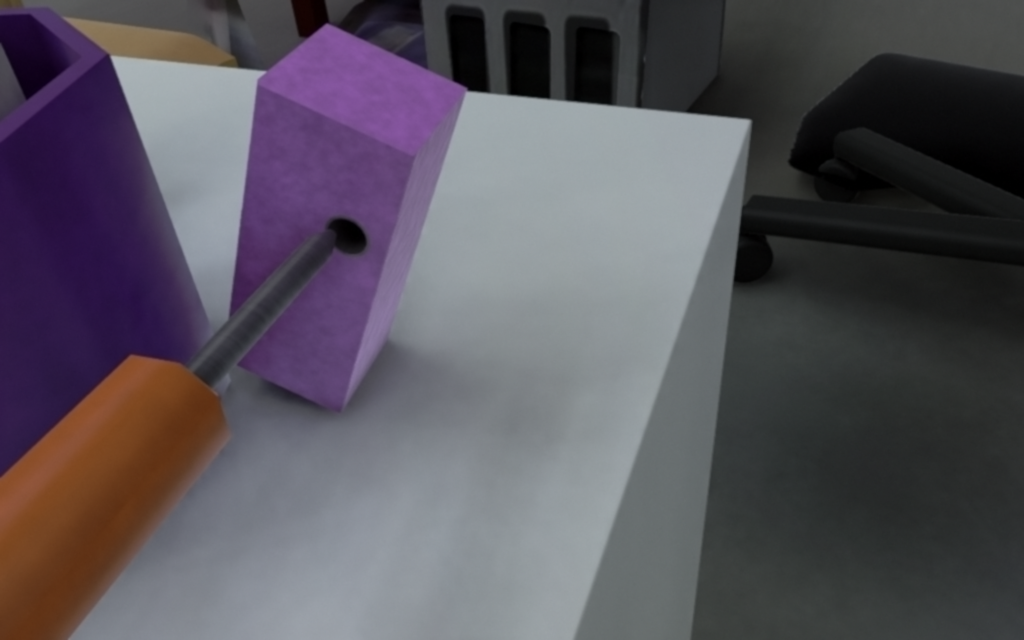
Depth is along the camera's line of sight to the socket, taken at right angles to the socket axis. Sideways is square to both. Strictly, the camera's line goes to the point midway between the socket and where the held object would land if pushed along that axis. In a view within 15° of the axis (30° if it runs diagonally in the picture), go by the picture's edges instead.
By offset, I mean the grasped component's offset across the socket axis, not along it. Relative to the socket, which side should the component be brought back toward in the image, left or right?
Right
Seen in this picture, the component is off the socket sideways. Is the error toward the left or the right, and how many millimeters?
Toward the left, 2 mm
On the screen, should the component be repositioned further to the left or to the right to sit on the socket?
It should be repositioned further to the right.
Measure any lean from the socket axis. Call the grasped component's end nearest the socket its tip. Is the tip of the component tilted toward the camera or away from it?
away
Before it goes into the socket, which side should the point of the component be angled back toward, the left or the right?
It should be angled back toward the left.
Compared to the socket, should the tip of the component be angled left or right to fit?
Left.
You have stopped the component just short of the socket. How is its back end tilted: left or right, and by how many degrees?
Left, 2°
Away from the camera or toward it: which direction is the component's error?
Toward the camera.
